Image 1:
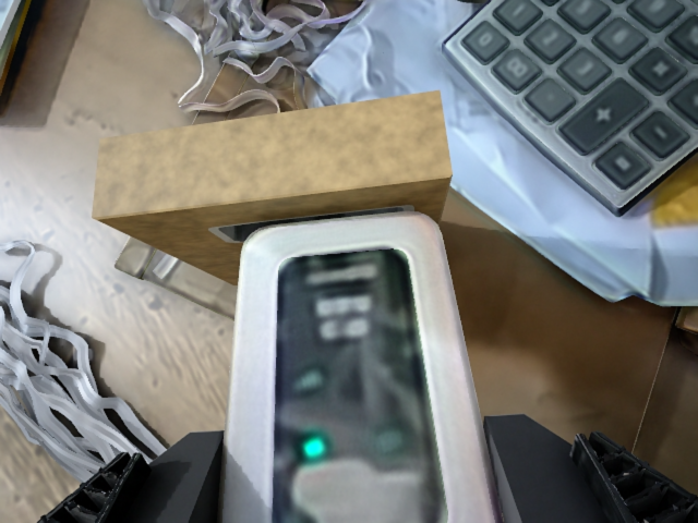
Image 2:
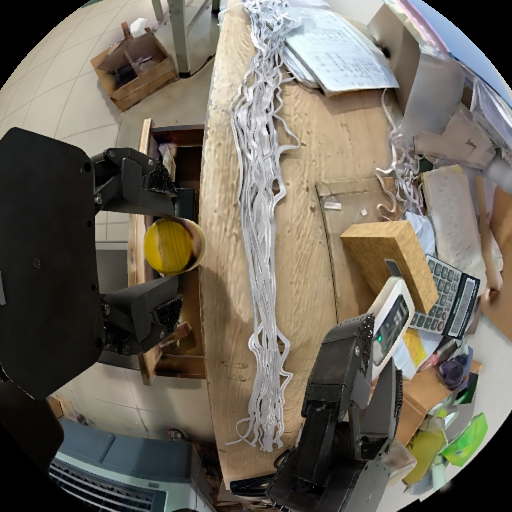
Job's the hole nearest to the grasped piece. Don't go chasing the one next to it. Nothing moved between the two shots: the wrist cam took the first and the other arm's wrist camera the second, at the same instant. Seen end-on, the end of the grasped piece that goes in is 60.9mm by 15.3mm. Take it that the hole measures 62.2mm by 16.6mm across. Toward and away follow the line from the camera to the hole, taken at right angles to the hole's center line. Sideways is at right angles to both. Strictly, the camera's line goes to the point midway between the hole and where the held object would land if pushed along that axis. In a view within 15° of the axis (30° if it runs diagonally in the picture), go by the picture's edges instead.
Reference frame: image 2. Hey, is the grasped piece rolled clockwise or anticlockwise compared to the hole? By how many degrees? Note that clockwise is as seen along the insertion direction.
2° clockwise
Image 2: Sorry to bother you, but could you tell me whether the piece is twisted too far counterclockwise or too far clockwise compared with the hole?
Clockwise
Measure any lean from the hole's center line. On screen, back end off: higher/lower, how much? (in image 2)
Lower, 10°
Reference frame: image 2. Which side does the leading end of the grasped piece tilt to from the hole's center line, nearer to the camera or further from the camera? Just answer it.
further
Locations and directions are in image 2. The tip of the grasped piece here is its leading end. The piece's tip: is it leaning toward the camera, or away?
away
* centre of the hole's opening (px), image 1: (313, 225)
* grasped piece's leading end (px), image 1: (340, 227)
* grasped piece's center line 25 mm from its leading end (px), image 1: (344, 298)
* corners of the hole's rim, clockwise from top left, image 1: (215, 227), (405, 205), (404, 223), (235, 242)
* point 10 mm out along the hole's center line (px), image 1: (314, 253)
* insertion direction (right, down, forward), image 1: [-0.07, -0.96, 0.26]
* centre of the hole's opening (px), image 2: (400, 282)
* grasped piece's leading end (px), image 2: (405, 292)
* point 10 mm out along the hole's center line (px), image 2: (395, 289)
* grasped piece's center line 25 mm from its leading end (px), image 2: (395, 310)
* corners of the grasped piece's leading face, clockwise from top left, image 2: (392, 275), (403, 276), (415, 307), (406, 306)
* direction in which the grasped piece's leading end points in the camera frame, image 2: [0.70, -0.66, 0.27]
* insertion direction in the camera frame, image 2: [0.77, -0.64, 0.05]
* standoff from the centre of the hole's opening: 3.9 mm
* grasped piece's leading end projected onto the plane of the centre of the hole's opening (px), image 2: (407, 290)
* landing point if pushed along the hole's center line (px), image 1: (339, 215)
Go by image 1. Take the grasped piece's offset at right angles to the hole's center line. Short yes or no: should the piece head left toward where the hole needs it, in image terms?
Yes
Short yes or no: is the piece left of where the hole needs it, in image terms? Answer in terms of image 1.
No
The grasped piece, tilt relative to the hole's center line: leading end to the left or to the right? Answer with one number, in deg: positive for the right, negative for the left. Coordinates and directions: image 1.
1
